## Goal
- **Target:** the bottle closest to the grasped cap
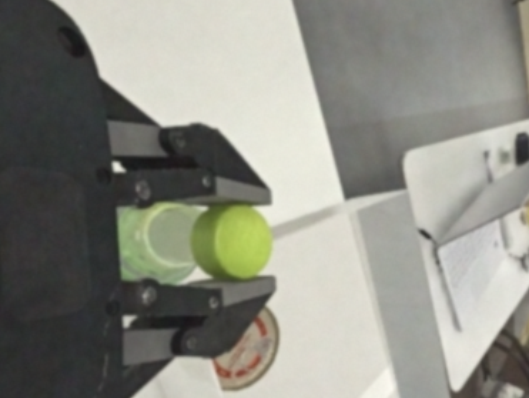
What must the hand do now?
Tilt the grasped cap's back end 10 degrees nearer to the camera, pivoting on its leading end. Move the grasped cap 4 mm toward the top of the picture and 2 mm further from the camera. Then push it straight on.
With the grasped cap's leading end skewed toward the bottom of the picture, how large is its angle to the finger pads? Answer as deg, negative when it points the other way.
0
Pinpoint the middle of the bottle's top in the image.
[190, 234]
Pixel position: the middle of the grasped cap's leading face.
[224, 242]
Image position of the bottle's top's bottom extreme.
[193, 263]
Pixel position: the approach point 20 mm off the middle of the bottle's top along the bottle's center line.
[215, 232]
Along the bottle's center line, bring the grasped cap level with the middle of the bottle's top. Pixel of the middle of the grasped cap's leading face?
[187, 244]
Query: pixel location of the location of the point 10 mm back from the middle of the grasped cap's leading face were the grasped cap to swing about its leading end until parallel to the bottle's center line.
[238, 241]
